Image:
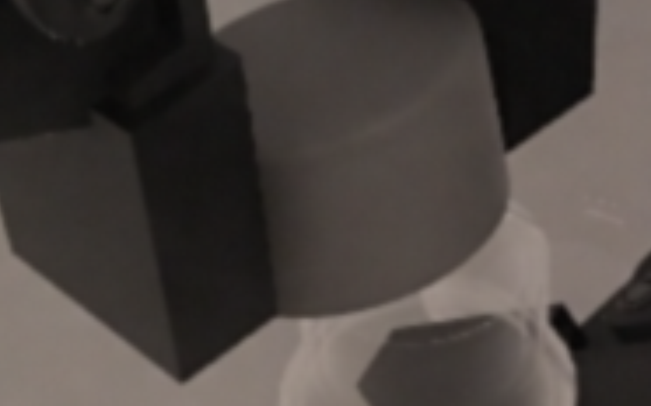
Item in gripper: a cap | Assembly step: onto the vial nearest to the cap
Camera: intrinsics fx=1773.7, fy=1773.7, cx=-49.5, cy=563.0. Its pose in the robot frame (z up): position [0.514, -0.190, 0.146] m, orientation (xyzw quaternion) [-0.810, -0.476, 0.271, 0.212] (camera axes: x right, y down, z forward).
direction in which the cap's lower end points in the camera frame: [0.35, 0.71, 0.61]
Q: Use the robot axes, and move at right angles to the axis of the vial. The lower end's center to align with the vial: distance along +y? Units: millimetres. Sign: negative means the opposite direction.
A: +3.8
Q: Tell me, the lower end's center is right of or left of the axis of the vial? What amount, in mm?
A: 4.1 mm left
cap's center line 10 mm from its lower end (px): (317, 91)
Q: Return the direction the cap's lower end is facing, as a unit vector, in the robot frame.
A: [0.21, 0.03, -0.98]
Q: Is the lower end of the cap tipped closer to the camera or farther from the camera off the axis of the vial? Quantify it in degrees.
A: 9.7 degrees closer
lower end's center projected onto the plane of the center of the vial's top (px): (354, 259)
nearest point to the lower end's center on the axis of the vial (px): (417, 214)
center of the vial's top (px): (418, 248)
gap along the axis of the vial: 3.0 mm
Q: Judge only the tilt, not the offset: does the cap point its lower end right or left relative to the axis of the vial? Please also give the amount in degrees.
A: 7.8 degrees right
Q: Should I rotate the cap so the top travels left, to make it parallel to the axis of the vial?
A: no
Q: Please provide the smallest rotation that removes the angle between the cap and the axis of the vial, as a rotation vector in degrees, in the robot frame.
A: [-2, 12, 0]
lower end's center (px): (351, 226)
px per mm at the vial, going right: 15.8
